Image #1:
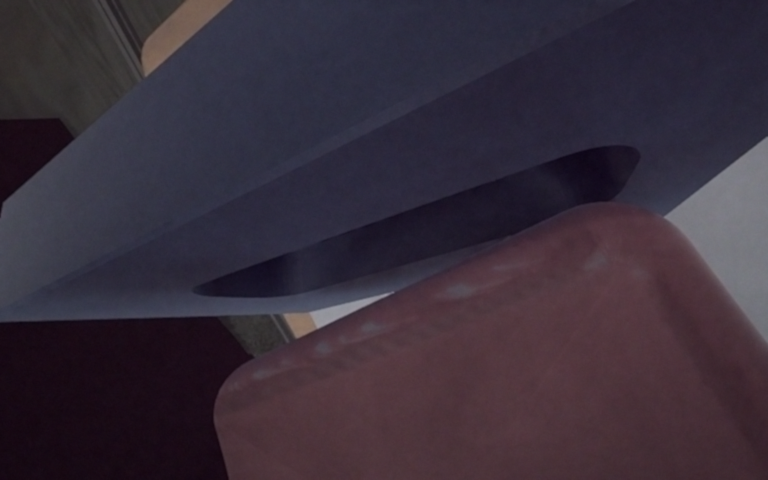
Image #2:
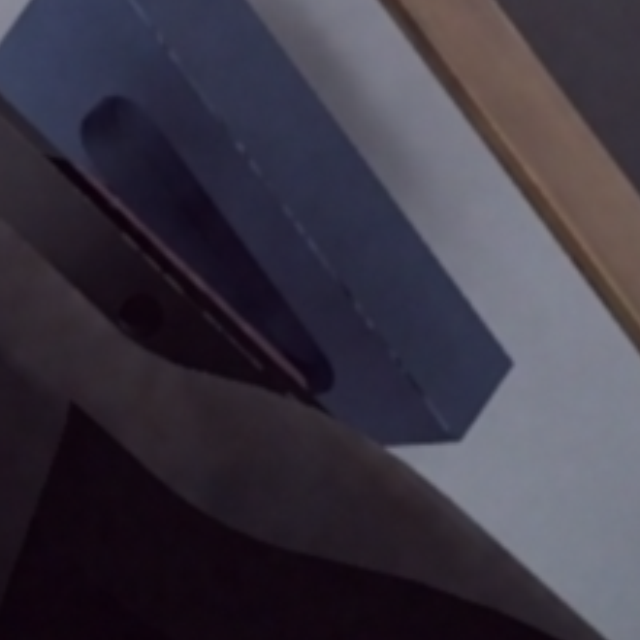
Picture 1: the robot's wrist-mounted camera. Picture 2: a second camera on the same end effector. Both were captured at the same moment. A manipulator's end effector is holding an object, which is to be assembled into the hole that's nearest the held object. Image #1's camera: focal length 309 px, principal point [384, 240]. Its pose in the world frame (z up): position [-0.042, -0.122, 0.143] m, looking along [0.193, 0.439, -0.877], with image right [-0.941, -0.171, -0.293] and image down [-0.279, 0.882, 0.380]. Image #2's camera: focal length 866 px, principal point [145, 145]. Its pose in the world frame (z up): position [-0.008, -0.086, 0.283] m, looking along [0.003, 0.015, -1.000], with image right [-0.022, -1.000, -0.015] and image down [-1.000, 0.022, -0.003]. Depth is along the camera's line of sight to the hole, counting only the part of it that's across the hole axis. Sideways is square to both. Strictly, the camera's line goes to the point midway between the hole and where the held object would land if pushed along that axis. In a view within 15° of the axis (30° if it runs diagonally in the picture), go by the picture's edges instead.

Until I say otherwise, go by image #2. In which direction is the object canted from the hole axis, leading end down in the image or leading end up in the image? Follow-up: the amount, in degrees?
10° up
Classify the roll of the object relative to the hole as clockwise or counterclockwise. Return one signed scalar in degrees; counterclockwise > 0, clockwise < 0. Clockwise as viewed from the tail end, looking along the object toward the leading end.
2
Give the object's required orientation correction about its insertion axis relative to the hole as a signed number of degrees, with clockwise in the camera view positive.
2°
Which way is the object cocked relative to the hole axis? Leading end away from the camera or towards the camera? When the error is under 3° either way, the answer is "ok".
Towards
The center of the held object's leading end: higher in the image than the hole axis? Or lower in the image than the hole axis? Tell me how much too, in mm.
0.3 mm lower
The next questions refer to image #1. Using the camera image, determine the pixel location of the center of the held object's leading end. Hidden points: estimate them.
[386, 299]
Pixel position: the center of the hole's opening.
[377, 254]
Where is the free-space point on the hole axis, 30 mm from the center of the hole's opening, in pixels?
[408, 436]
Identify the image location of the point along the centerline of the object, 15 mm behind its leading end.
[420, 385]
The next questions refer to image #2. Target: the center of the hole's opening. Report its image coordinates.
[201, 251]
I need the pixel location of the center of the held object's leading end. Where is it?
[176, 274]
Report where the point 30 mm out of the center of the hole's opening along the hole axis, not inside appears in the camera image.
[104, 335]
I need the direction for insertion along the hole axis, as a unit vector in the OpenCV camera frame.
[0.67, -0.49, 0.56]
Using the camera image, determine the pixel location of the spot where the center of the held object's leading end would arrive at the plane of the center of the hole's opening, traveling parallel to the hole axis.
[201, 252]
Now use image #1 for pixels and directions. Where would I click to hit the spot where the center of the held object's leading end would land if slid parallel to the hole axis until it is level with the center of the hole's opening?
[378, 253]
